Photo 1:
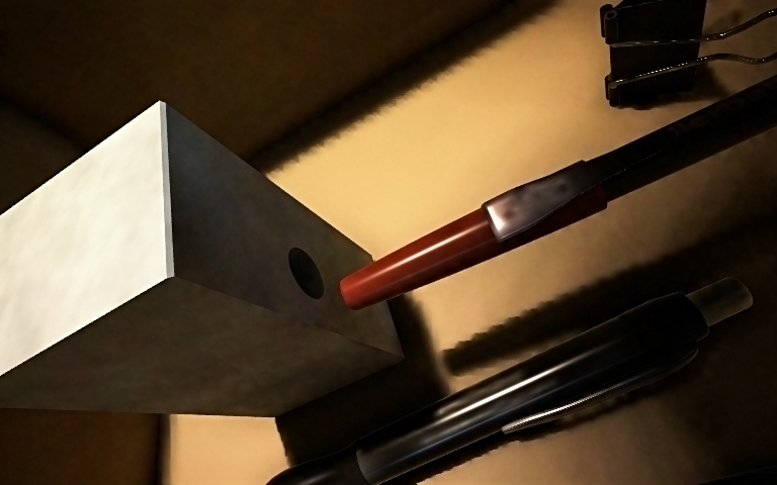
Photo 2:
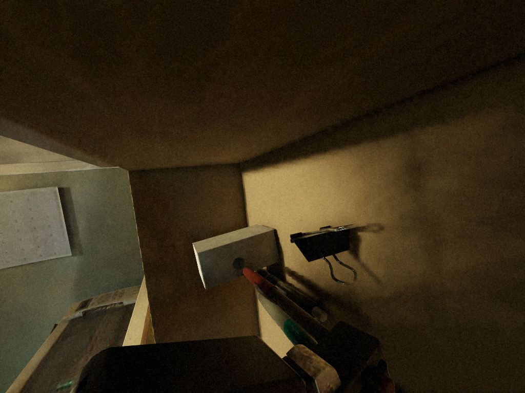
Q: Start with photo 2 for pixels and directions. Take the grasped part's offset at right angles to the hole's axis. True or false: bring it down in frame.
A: False
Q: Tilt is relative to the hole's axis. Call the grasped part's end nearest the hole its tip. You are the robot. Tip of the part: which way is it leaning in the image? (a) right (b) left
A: b
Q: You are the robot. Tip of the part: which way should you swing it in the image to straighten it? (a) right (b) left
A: a
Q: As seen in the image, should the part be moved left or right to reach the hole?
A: Left
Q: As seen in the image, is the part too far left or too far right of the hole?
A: Too far right
